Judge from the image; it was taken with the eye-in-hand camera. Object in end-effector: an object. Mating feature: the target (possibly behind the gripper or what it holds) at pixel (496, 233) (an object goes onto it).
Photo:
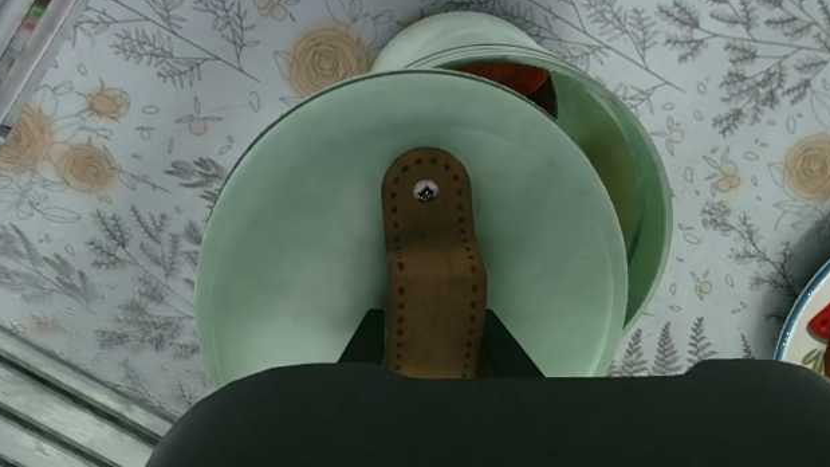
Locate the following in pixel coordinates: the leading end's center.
(415, 268)
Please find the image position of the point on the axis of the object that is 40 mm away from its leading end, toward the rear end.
(428, 357)
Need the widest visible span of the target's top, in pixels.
360 px
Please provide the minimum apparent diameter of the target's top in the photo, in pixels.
335 px
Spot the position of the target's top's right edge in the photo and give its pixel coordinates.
(674, 210)
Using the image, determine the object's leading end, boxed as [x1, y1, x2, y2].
[204, 68, 610, 449]
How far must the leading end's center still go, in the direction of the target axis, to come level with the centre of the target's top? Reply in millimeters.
8.3 mm
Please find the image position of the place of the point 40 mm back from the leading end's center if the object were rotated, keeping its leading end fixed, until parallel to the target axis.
(413, 360)
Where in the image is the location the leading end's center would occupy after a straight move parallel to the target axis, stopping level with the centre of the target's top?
(416, 254)
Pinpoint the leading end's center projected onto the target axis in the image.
(499, 246)
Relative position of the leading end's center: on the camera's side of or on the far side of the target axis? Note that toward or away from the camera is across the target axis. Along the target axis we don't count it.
far side
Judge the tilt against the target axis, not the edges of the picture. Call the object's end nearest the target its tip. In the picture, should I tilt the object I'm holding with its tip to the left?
No
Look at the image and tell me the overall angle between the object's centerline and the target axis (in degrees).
4.5°
